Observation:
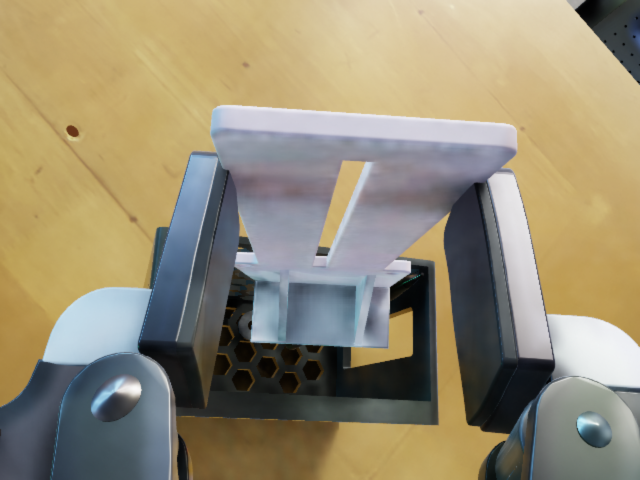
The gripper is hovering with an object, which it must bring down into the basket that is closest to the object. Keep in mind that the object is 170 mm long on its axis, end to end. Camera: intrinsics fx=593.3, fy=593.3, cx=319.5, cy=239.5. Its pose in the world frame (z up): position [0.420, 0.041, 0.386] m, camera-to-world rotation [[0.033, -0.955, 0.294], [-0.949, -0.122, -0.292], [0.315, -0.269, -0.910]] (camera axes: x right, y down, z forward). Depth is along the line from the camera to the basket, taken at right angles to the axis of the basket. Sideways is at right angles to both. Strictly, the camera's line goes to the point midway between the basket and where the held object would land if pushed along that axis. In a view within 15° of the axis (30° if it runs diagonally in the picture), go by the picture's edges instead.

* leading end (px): [321, 310]
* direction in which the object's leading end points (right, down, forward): [-0.05, 0.20, 0.98]
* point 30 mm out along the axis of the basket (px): [326, 309]
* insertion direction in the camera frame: [-0.31, 0.27, 0.91]
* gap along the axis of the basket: 23 mm
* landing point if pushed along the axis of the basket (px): [304, 318]
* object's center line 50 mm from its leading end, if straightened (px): [369, 285]
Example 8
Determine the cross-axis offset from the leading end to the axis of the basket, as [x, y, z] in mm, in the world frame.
[-0.9, -0.1, 0.0]
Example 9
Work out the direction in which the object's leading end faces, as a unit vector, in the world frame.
[0.09, -0.26, -0.96]
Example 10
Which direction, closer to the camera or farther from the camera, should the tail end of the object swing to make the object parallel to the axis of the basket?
farther
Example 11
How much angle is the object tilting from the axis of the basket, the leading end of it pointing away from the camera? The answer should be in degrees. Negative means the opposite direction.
16
